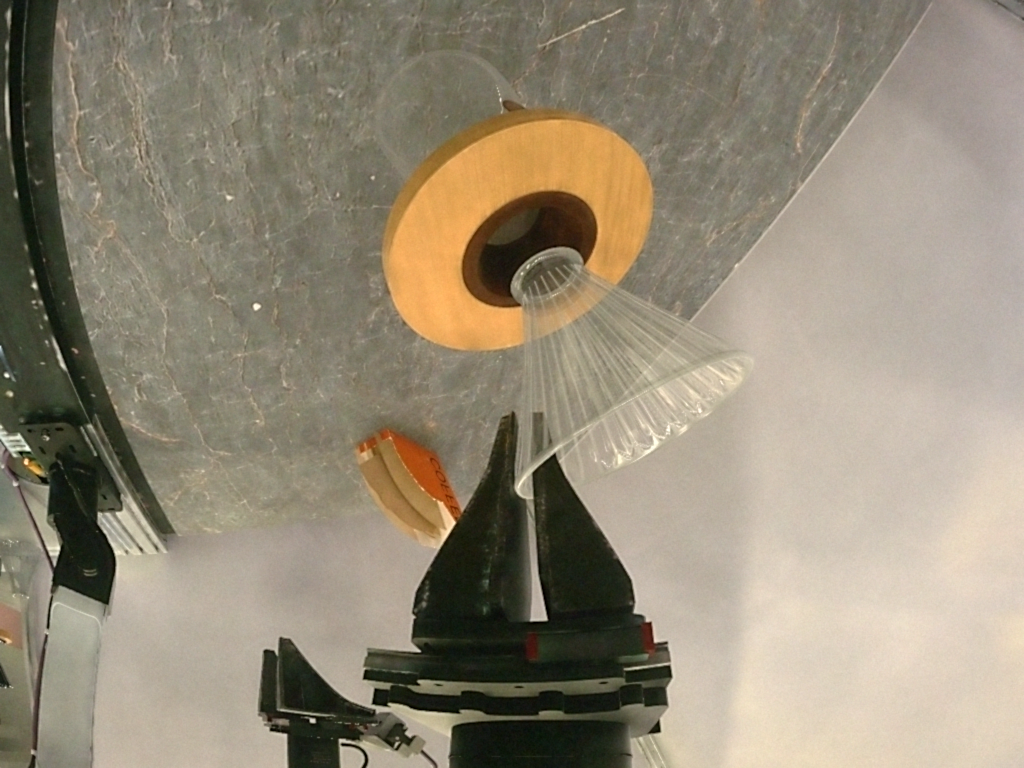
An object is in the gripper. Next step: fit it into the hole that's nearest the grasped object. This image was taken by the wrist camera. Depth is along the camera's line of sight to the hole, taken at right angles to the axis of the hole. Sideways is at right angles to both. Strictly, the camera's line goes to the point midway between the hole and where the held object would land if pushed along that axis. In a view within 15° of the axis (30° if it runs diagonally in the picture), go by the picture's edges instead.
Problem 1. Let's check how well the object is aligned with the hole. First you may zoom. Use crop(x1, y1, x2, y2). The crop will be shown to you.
crop(420, 210, 800, 590)
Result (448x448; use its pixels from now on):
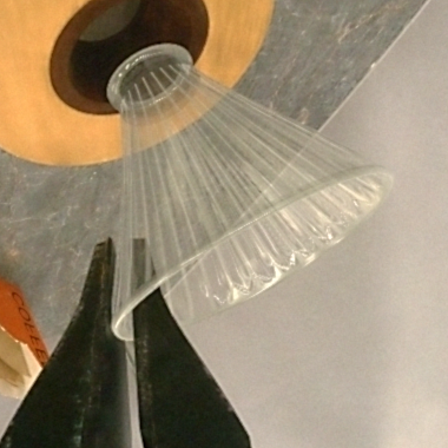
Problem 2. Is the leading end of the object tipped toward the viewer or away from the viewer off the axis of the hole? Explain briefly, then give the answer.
If it were straight, the object would be seen about 50° from end-on
It's seen about 55° from end-on
Its back end leans 55 - 50 = 5° away from the viewer, so its leading end points toward the viewer
Answer: Toward
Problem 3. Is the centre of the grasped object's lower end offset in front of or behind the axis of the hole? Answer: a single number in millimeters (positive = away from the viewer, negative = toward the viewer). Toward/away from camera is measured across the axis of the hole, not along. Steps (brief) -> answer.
Leading end at (149, 76), hole at (133, 52)
Gap along the axis ≈ 4.3 mm
Pushed straight in, it lands at (144, 69)
Its miss has a component of 20.1 px away from the viewer
Scale that way ≈ 1.84 px/mm
Offset = 20.1 / 1.84 = 10.9 mm
Answer: 10.9
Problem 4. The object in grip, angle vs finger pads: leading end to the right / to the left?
Left
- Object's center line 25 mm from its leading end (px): (180, 128)
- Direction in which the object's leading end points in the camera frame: [-0.39, -0.82, 0.42]
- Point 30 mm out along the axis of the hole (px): (172, 110)
